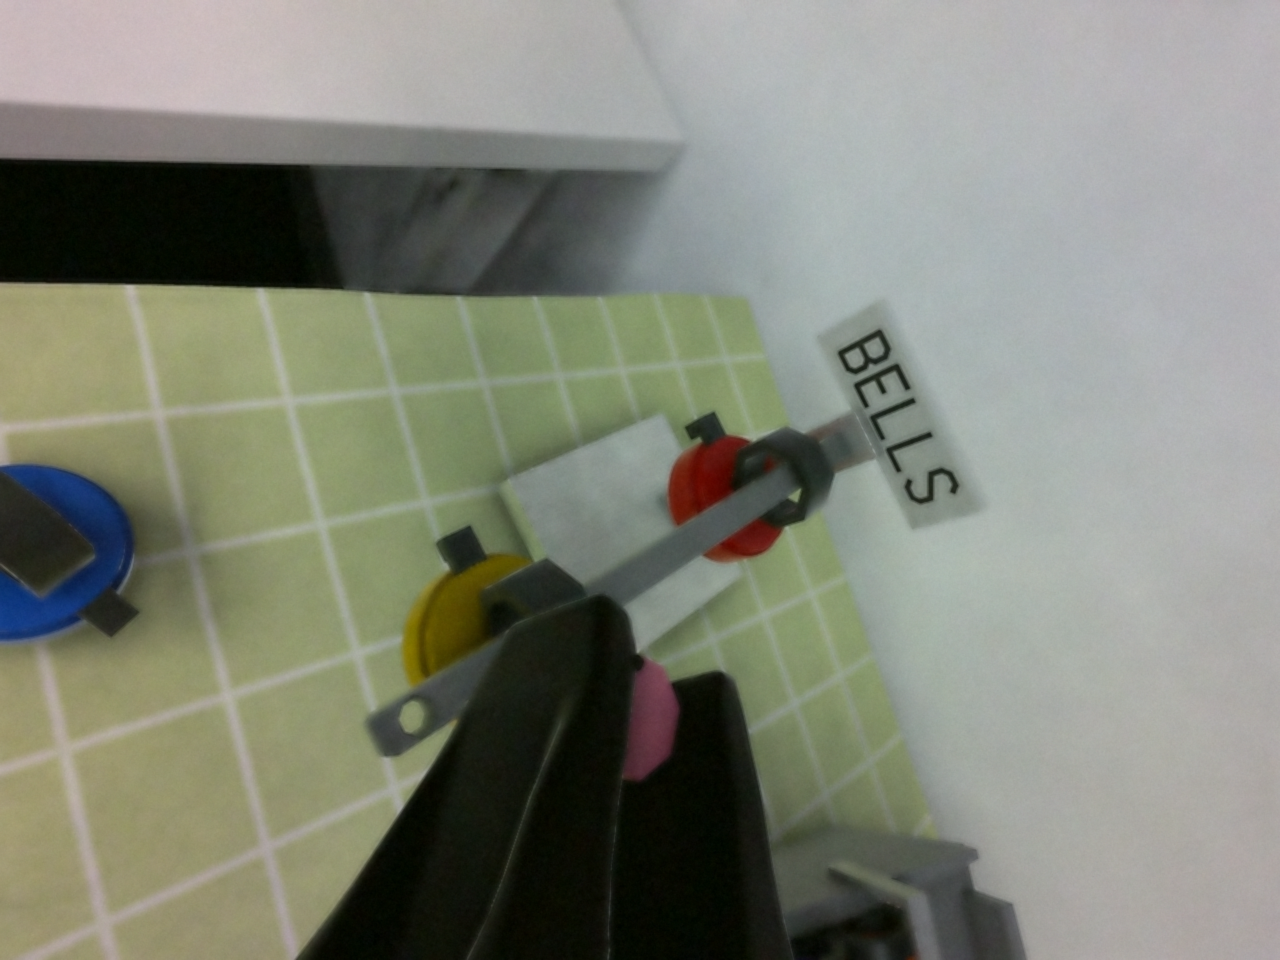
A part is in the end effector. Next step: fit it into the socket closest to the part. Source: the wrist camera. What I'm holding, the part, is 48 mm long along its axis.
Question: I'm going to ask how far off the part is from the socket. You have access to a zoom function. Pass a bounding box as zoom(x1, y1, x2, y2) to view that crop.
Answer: zoom(370, 660, 490, 780)
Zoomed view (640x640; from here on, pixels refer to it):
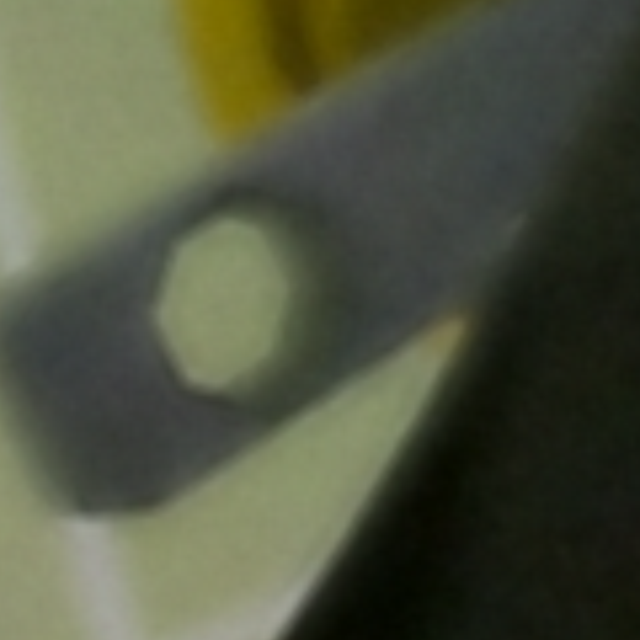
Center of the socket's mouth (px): (255, 300)
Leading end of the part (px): (480, 279)
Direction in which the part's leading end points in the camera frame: [-0.67, 0.24, 0.70]
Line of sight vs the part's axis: 28°
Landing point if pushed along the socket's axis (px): (353, 285)
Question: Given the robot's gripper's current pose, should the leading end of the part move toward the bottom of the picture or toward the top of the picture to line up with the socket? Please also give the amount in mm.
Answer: Down, 0.4 mm
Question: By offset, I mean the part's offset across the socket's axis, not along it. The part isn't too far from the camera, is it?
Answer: Yes, it is.
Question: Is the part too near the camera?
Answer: No
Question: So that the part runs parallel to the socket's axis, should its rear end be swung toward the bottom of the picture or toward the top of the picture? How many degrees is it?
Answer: Unclear from this view: probably between 23° up and 5° down. A closer look or another angle would help.
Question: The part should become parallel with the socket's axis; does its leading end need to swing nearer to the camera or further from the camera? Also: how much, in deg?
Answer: Hard to tell from this view: probably between 0° and 28° further. A closer look or another angle would help.
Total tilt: 7°
